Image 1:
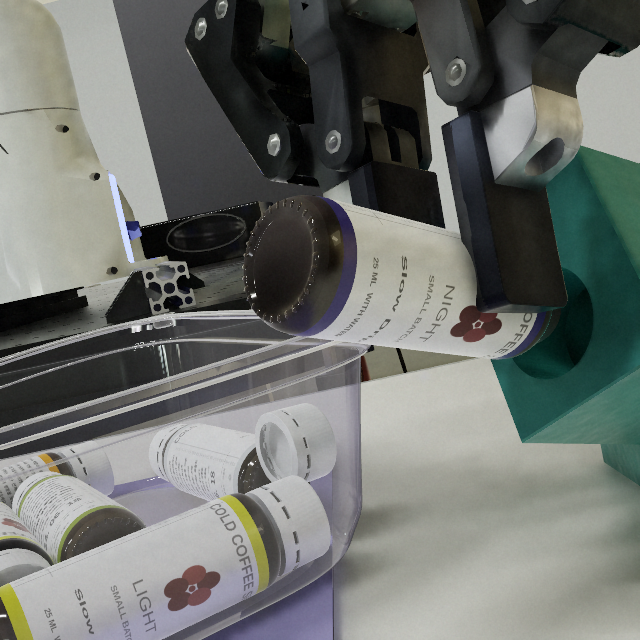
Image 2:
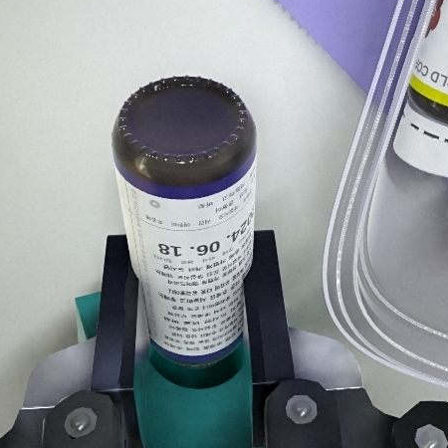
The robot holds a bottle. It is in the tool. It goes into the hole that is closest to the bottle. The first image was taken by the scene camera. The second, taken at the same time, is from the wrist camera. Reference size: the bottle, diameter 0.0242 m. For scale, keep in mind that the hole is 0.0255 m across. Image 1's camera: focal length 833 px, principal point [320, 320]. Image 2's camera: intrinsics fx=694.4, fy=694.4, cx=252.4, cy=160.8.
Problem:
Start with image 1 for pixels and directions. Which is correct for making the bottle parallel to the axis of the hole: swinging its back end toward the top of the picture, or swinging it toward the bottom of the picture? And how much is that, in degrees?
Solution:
2° down
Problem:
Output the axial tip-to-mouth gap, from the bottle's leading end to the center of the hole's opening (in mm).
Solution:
5.3
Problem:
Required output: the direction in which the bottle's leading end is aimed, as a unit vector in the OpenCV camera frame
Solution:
[0.76, 0.10, 0.64]
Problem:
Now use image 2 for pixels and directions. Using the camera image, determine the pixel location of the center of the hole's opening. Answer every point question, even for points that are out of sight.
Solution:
[197, 338]
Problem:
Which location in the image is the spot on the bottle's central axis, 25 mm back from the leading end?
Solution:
[193, 275]
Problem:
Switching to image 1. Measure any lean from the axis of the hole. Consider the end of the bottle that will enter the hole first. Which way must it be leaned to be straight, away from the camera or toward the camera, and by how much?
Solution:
Toward the camera, 7°
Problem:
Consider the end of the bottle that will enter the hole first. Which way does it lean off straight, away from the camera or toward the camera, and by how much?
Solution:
Away from the camera, 7°
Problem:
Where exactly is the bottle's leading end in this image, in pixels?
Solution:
[530, 308]
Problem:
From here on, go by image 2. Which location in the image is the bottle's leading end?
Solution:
[197, 337]
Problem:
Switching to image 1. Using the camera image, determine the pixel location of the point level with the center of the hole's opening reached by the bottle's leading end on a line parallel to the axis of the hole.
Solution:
[546, 310]
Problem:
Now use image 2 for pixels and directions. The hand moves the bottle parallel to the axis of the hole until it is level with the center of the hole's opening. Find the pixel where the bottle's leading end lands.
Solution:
[196, 348]
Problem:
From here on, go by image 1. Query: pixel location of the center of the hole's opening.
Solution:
[546, 322]
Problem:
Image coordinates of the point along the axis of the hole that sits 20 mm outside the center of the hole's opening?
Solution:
[481, 314]
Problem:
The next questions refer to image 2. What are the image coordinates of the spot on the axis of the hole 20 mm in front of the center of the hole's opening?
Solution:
[205, 293]
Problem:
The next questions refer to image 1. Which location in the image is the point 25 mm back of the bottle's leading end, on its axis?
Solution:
[455, 294]
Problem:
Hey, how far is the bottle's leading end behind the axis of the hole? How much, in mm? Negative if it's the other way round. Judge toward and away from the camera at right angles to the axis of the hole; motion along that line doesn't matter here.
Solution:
0.4
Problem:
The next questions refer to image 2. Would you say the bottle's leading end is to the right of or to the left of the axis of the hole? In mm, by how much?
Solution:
0.1 mm left
